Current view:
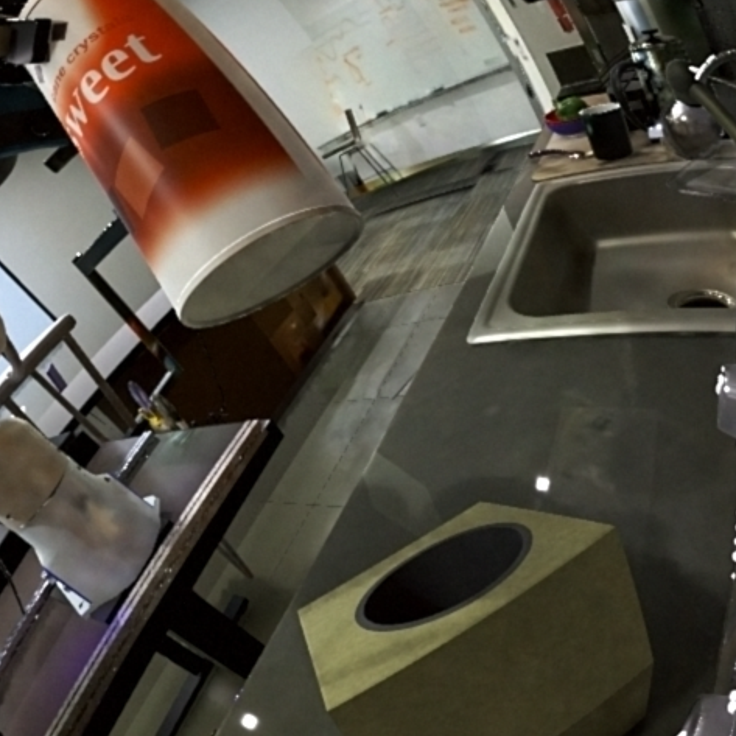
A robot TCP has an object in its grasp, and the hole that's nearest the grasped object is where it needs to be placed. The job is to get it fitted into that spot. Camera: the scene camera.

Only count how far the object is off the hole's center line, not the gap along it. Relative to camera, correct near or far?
Far
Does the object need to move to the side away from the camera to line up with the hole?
Yes
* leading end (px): [274, 273]
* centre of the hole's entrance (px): [441, 572]
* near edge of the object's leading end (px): [253, 242]
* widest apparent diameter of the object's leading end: 208 px
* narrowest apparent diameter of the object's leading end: 62 px
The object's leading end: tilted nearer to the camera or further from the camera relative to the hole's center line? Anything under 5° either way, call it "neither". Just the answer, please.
neither
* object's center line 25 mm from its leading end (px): [241, 222]
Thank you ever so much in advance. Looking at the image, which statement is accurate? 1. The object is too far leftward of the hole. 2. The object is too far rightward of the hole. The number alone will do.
2
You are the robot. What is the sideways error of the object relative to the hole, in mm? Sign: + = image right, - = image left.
+1.1 mm
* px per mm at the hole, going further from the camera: 0.8
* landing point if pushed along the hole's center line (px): [454, 593]
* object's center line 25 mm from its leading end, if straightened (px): [240, 223]
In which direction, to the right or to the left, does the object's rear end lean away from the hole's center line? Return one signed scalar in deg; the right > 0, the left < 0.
+1.1
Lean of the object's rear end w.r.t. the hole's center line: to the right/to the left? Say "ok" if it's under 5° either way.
ok
